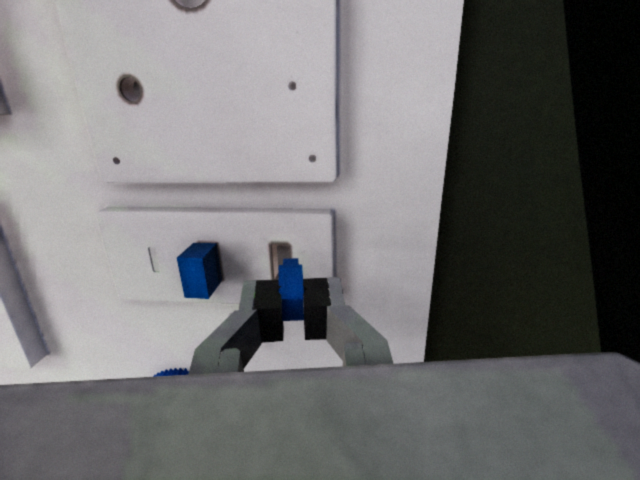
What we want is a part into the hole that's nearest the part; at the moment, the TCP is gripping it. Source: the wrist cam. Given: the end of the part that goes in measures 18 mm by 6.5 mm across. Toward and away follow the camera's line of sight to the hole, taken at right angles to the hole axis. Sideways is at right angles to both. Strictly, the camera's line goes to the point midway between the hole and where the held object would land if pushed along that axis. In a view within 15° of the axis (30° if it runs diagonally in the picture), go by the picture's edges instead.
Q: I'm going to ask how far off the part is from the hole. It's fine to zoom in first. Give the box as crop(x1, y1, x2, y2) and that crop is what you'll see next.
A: crop(240, 190, 360, 310)
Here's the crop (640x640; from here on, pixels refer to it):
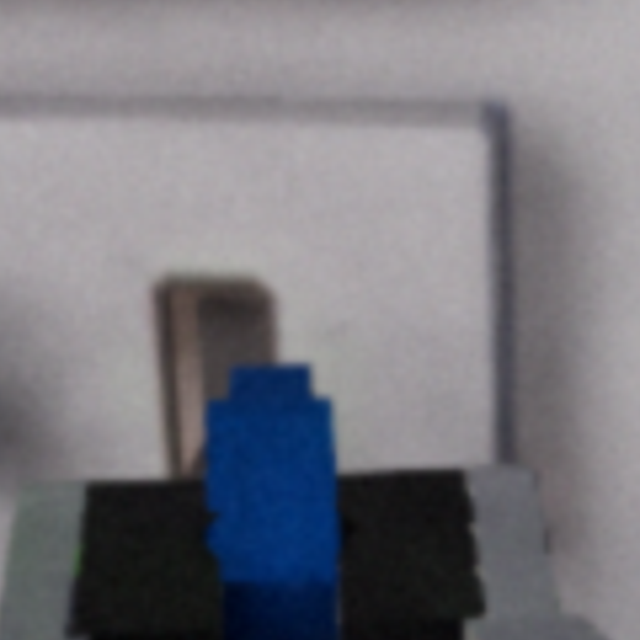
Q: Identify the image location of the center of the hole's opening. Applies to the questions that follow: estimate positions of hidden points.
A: (218, 391)
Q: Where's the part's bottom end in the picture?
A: (276, 464)
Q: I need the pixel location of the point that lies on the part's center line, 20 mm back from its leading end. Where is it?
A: (277, 598)
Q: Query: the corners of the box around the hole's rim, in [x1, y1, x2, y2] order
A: [164, 290, 270, 490]
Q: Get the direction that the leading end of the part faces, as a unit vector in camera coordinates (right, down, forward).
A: [-0.07, -0.38, 0.92]
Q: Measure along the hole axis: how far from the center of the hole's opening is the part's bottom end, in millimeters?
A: 21.7 mm
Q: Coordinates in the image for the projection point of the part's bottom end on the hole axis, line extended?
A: (165, 509)
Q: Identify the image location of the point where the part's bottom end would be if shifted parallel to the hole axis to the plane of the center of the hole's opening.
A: (318, 349)
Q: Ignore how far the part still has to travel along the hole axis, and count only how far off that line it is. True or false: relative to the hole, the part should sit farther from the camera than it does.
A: True
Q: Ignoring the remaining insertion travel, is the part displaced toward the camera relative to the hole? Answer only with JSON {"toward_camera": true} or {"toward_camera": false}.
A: {"toward_camera": true}
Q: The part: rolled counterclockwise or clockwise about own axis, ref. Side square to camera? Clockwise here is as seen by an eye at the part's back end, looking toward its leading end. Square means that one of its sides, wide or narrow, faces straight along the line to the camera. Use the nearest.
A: counterclockwise
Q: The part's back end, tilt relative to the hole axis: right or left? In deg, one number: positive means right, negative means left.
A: 9.2
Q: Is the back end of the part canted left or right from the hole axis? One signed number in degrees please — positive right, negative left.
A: 9.2
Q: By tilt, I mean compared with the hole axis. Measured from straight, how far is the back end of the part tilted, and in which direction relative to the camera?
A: 3.9°, toward the camera
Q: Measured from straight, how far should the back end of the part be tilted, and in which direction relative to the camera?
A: 3.9°, away from the camera
